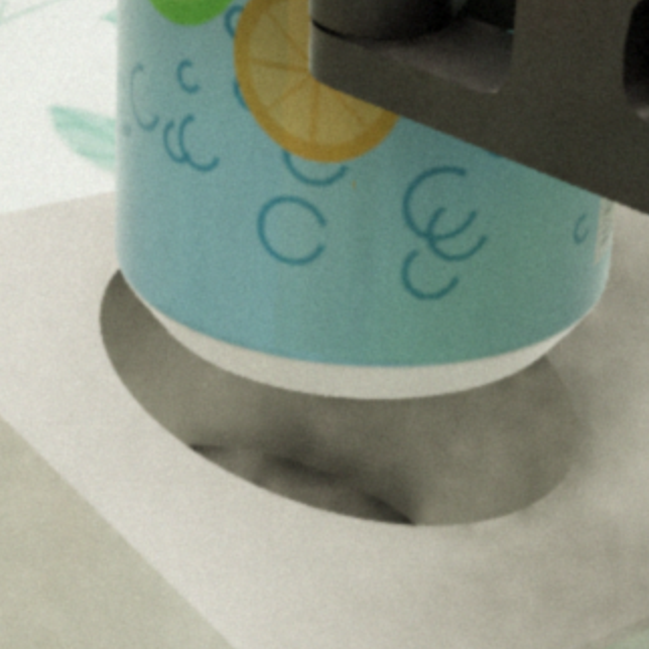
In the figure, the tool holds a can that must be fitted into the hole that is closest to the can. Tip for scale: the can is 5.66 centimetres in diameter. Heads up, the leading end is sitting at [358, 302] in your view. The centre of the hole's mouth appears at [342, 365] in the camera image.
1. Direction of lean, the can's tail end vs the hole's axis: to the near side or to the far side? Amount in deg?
Far side, 3°

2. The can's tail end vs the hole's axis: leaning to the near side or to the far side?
Far side
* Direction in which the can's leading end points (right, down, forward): [-0.05, 0.89, 0.46]

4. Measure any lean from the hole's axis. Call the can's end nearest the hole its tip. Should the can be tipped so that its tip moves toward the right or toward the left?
Its tip should move toward the left.

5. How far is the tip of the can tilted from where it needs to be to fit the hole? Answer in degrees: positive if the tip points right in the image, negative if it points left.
+14°
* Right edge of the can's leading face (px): [569, 327]
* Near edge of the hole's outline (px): [295, 501]
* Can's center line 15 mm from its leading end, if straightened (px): [396, 194]

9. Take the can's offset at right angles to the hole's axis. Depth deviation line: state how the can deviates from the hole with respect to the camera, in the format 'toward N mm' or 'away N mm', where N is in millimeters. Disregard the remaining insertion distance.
toward 3 mm

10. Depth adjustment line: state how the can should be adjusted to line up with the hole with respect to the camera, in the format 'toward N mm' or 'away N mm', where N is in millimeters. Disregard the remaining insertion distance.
away 3 mm
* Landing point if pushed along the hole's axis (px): [333, 375]
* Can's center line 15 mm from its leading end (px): [365, 184]
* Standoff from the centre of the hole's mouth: 11 mm
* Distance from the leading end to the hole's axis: 3 mm
